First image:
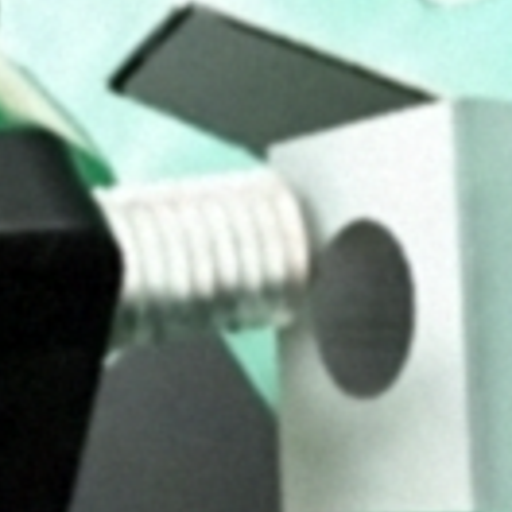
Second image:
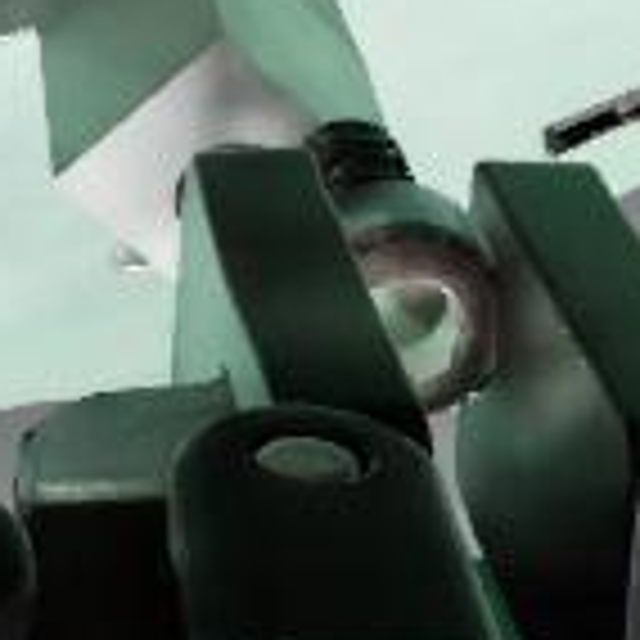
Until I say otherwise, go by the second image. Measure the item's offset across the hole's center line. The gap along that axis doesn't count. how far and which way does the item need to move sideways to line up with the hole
7 mm left
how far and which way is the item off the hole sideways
7 mm right
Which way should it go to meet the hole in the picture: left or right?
Left
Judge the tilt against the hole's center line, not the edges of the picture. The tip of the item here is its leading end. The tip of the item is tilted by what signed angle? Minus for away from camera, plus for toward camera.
-10°
